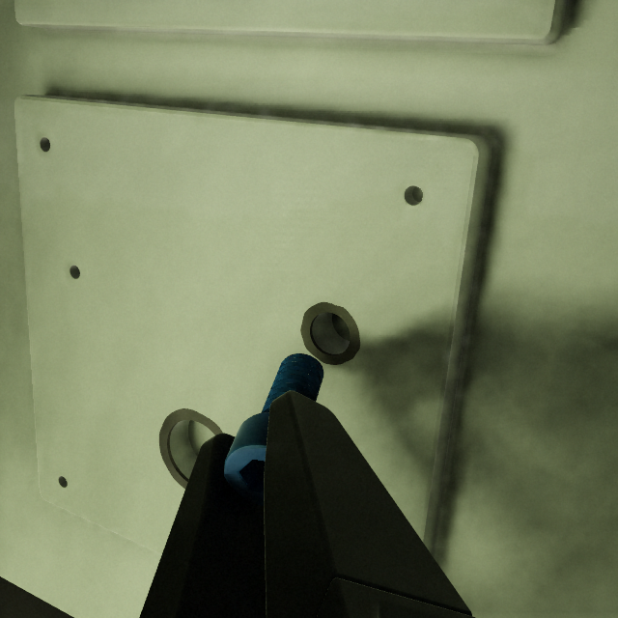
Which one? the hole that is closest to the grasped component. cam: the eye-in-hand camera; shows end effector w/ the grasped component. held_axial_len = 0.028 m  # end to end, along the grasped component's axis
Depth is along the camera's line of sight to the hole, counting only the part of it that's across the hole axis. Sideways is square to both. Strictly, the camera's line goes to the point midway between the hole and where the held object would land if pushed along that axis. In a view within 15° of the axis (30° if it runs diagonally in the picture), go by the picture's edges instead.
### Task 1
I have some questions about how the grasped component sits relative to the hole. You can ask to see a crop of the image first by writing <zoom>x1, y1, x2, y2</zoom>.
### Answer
<zoom>260, 270, 400, 410</zoom>
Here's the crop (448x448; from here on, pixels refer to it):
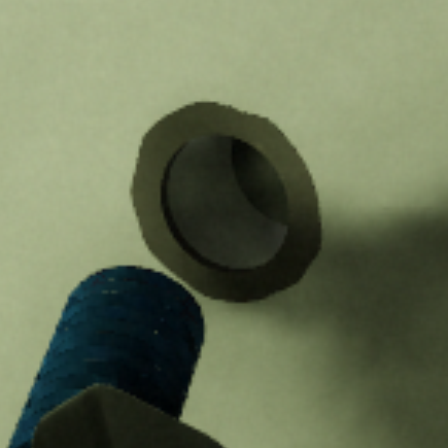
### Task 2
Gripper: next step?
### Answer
Swing the grasped component's back end 22 deg toward the top of the picture and 4 deg further from the camera, pivoting on its leading end. Shift the grasped component 0.30 cm toward the top of the picture and 0.38 cm nearer to the camera. Then slide it straight in.
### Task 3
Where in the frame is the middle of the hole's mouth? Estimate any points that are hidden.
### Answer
x=223, y=204
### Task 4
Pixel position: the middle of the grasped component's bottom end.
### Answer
x=136, y=319
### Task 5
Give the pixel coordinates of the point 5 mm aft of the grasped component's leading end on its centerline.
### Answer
x=118, y=370
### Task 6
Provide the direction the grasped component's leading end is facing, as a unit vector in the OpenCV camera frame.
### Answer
[0.20, -0.50, 0.84]
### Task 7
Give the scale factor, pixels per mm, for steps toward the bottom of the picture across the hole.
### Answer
16.4
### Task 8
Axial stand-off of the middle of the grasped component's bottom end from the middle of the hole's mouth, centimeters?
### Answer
0.90 cm
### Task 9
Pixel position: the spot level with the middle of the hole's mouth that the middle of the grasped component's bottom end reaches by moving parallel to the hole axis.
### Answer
x=206, y=273
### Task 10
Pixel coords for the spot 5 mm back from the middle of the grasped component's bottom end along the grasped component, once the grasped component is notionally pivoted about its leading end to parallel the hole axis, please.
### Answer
x=93, y=347
